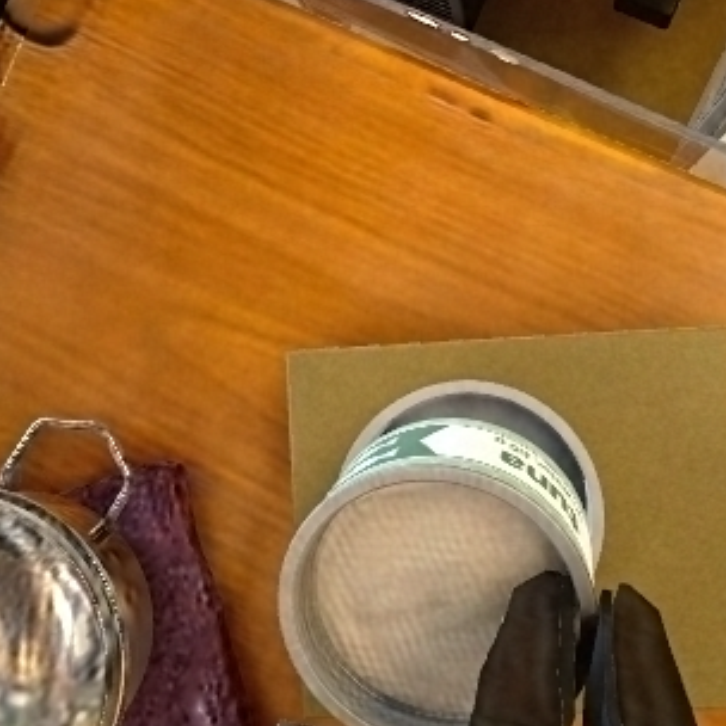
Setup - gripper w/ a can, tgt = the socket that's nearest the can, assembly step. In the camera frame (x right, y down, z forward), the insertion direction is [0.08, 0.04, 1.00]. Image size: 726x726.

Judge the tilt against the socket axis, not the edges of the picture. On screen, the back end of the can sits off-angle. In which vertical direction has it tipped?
Down

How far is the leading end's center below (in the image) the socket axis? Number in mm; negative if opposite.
-0.1
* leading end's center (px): (456, 543)
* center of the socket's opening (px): (467, 517)
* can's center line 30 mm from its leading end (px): (435, 615)
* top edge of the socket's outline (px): (467, 392)

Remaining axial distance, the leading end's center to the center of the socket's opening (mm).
Can't tell exactly when looking along the axis: roughly 12 to 35 mm. A look from the side would settle it.
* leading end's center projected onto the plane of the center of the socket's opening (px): (465, 517)
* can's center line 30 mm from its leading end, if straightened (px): (442, 584)
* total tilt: 13.1 degrees
